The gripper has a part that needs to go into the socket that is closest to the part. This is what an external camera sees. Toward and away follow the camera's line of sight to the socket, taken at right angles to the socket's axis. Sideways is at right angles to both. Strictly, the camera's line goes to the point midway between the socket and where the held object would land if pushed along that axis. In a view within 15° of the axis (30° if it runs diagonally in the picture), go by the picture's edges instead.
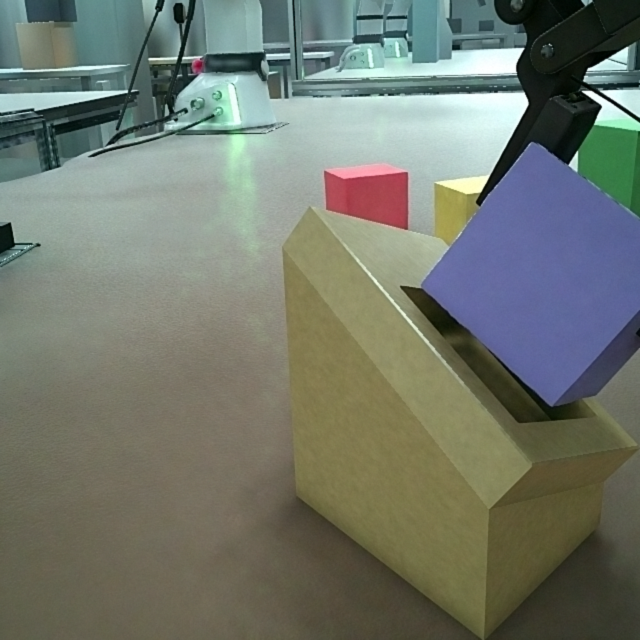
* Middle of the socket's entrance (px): (500, 352)
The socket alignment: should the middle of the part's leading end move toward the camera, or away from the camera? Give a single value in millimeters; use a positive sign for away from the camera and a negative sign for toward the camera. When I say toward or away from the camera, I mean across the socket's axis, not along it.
0.3
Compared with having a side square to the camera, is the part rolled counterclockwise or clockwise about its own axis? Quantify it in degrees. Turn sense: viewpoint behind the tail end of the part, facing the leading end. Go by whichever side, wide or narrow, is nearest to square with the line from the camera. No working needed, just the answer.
13.8° clockwise
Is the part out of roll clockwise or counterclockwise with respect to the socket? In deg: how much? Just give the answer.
8.4° counterclockwise
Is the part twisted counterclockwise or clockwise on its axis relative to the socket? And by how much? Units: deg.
8.4° counterclockwise
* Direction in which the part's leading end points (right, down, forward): [-0.56, 0.76, 0.33]
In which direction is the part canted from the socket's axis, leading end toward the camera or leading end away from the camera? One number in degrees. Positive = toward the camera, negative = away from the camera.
4.9
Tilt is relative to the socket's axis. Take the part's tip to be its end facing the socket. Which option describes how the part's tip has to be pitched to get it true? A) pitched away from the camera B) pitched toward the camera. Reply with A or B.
A
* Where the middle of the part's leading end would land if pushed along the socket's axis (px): (501, 353)
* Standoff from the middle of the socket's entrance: 4.8 mm
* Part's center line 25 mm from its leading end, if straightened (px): (557, 290)
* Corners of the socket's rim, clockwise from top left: (397, 284), (487, 298), (598, 417), (518, 423)
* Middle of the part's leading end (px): (509, 343)
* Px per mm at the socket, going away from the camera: 0.9
